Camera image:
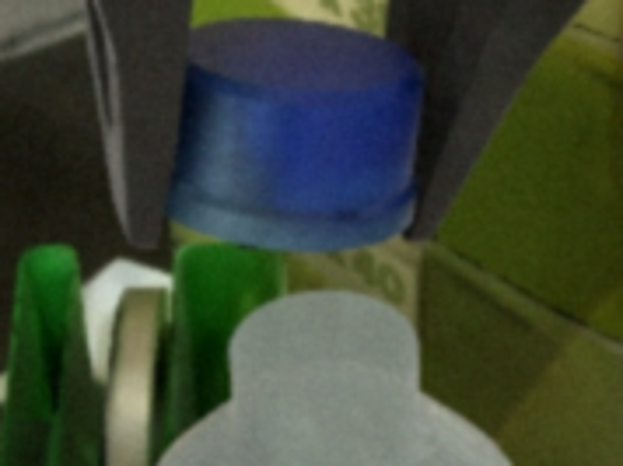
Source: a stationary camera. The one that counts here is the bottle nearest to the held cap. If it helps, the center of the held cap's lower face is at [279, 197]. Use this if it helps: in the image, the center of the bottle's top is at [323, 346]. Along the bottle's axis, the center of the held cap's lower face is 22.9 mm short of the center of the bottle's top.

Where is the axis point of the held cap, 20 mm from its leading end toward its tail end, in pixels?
[295, 52]

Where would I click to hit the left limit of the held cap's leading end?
[146, 185]

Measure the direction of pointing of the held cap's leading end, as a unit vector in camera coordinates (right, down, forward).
[-0.06, 0.90, 0.44]

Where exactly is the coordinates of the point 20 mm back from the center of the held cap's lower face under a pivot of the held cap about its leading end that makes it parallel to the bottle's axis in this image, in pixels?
[271, 66]

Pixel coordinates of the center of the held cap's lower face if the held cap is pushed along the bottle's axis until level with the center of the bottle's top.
[287, 332]

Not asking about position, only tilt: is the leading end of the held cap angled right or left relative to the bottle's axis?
Left

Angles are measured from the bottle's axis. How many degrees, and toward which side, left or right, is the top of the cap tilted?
9 degrees, right

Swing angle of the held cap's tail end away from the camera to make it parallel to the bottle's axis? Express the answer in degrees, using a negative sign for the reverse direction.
-13

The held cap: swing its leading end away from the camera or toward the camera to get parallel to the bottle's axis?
Away

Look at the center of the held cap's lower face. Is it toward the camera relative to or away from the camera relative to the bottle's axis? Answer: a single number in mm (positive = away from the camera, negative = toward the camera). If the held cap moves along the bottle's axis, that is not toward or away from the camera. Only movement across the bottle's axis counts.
3.5

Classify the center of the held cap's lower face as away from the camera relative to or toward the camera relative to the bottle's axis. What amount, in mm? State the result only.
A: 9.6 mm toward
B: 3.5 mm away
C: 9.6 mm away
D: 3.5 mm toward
B

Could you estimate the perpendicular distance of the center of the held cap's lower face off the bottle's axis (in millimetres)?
6.0 mm
